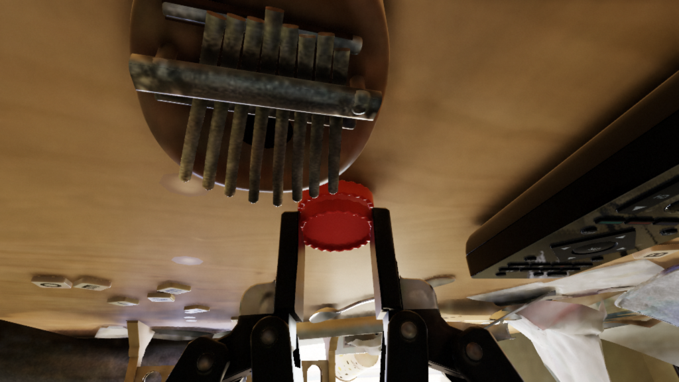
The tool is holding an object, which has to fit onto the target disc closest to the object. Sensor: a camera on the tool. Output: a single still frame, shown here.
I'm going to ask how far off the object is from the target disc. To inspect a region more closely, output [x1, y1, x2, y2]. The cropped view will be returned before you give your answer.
[260, 130, 410, 280]
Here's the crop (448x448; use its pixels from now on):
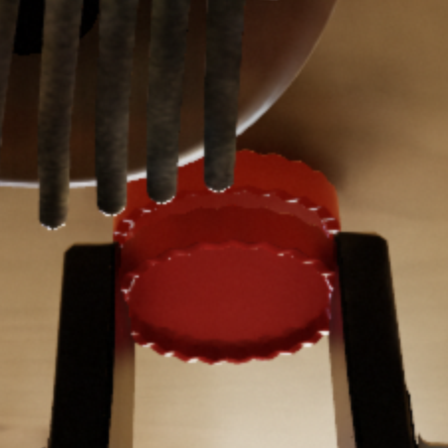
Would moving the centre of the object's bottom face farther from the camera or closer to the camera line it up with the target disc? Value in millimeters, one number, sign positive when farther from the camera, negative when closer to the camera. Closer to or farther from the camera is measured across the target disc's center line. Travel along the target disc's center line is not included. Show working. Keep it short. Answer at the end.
Leading end at (228, 272), target disc at (227, 243)
Gap along the axis ≈ 4.2 mm
Pushed straight on, it lands at (227, 244)
Its miss has a component of 0.8 px farther from the camera
Scale that way ≈ 3.09 px/mm
Offset = 0.8 / 3.09 = 0.3 mm
=> -0.3
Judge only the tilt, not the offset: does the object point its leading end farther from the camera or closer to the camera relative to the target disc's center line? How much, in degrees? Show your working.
Leading end at (228, 272)
10 mm back along its center line: (229, 336)
If it were straight, that would be at (231, 341)
The difference has a component of 4.1 px closer to the camera
At about 2.62 px/mm, that's 4.1 / 2.62 = 1.6 mm
Its back end leans asin(1.6 / 10) = 9° that way, so its leading end points farther from the camera
=> Farther, 9°
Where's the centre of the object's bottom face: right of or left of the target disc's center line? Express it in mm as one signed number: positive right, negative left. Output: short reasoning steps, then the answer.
Leading end at (228, 272), target disc at (227, 243)
Gap along the axis ≈ 4.2 mm
Pushed straight on, it lands at (227, 244)
Its miss has a component of 0.5 px right
Scale that way ≈ 7.16 px/mm
Offset = 0.5 / 7.16 = 0.1 mm
=> 0.1
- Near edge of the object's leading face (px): (226, 202)
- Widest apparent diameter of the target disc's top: 229 px
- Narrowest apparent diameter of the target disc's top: 99 px
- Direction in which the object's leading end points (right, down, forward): [-0.02, -0.79, 0.62]
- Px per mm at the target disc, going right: 7.2
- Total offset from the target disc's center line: 0.3 mm
